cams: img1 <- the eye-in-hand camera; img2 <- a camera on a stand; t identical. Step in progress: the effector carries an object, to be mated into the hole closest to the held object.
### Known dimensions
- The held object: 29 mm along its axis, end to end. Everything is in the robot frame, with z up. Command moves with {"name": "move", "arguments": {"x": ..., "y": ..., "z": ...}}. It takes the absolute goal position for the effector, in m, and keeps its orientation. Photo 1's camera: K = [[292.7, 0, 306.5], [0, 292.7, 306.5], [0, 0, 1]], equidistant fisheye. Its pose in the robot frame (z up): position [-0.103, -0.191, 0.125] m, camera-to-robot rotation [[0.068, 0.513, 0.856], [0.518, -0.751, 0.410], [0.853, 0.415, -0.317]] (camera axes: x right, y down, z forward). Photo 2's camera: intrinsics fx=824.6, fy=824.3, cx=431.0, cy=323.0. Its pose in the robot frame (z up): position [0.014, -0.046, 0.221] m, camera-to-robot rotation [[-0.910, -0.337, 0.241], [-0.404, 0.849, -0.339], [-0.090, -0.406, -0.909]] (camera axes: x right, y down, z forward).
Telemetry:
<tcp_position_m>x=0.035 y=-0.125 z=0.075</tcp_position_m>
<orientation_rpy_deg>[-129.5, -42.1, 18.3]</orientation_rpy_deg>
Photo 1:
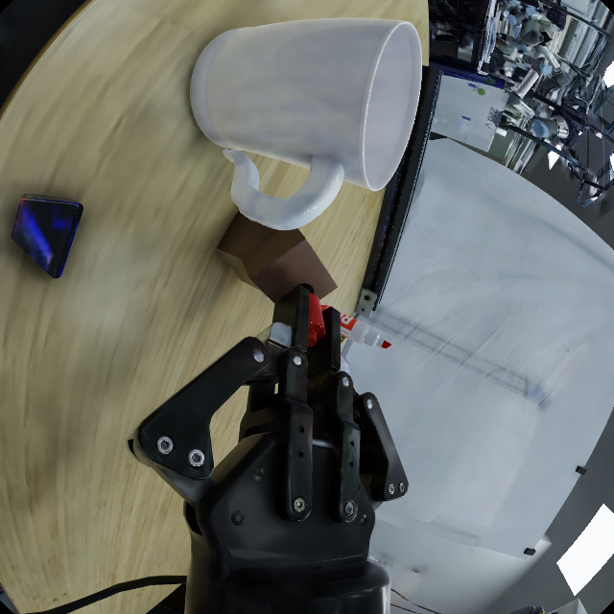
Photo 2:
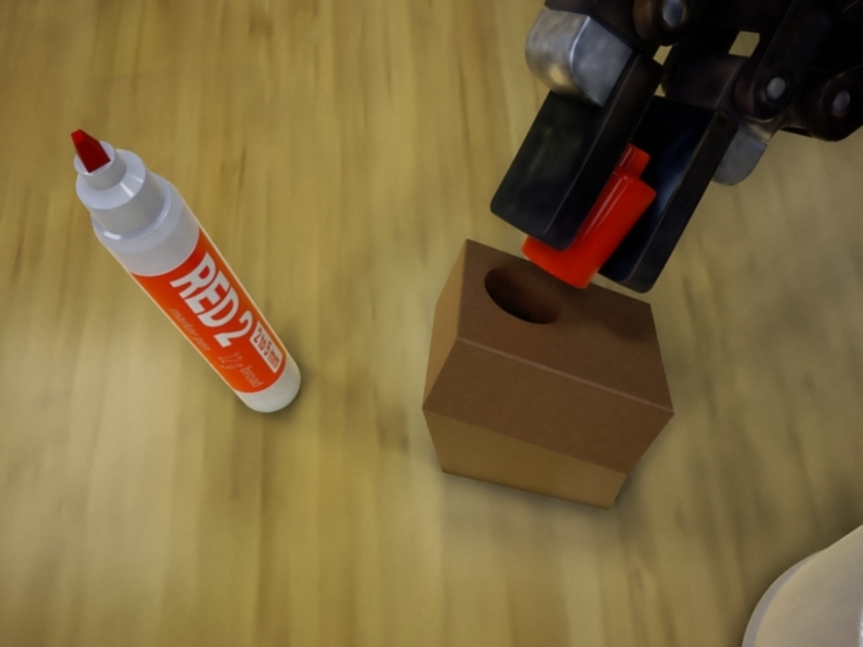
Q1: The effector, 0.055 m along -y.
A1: {"name": "move", "arguments": {"x": 0.035, "y": -0.180, "z": 0.075}}
